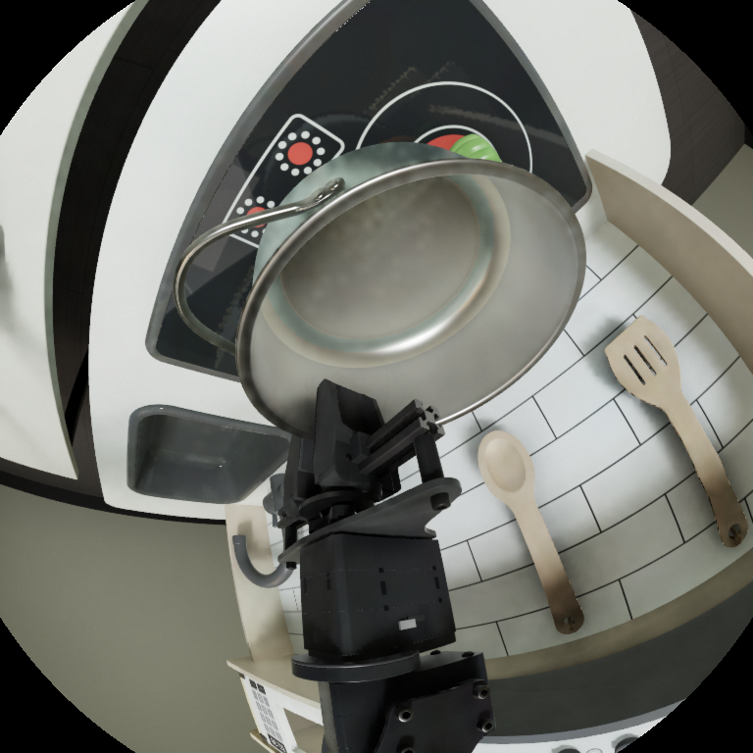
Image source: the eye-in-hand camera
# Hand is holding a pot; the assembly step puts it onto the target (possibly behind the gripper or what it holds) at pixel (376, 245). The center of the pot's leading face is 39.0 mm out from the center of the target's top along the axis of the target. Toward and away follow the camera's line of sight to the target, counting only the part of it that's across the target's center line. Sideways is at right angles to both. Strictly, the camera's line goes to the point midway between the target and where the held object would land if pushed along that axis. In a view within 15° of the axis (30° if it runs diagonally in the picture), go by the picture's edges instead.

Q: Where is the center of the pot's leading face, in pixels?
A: x=387, y=264

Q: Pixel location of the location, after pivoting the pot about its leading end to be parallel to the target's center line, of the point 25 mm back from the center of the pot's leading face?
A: x=406, y=299

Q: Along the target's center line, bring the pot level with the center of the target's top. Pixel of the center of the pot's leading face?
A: x=365, y=227

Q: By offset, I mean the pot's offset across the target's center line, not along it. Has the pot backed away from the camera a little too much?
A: No

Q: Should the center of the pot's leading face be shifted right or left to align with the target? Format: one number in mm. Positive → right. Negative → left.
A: 0
